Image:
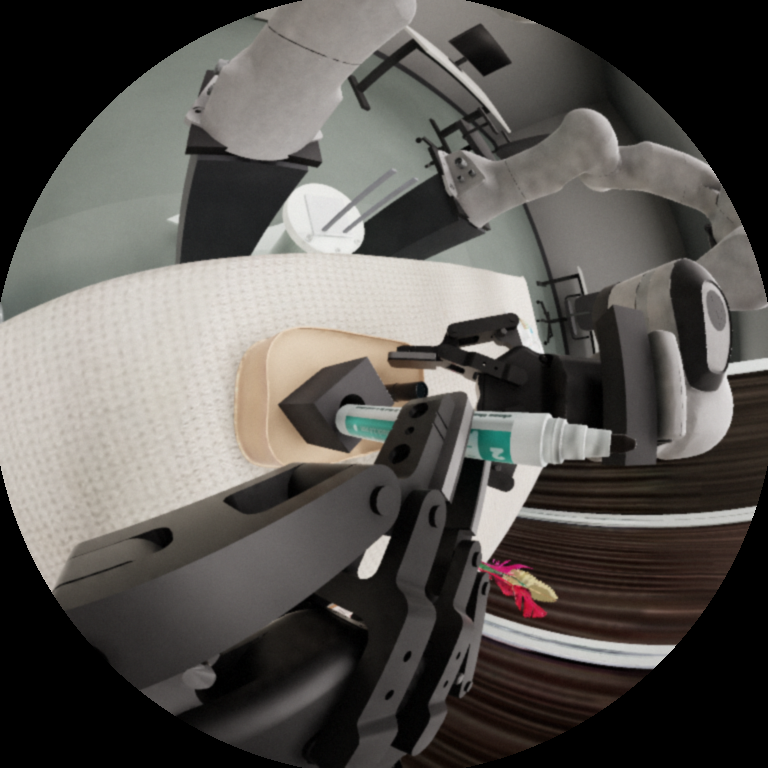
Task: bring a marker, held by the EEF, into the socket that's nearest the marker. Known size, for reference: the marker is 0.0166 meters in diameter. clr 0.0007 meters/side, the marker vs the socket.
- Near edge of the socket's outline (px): [339, 409]
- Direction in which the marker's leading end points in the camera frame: [-0.66, 0.03, 0.75]
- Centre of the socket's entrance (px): [353, 410]
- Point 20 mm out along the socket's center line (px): [376, 410]
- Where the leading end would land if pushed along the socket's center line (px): [347, 419]

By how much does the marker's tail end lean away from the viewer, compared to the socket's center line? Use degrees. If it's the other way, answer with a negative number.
-1
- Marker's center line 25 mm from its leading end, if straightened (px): [378, 420]
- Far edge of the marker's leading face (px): [360, 419]
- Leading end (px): [348, 419]

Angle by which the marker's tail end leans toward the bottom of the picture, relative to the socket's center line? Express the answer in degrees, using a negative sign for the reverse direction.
3

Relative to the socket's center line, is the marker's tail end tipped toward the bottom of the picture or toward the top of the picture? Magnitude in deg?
3° down

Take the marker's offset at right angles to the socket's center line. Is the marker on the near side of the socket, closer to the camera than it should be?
Yes

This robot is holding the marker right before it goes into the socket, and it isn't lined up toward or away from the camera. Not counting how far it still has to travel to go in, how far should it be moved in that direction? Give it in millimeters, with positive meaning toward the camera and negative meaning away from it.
-4 mm
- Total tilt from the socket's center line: 3°
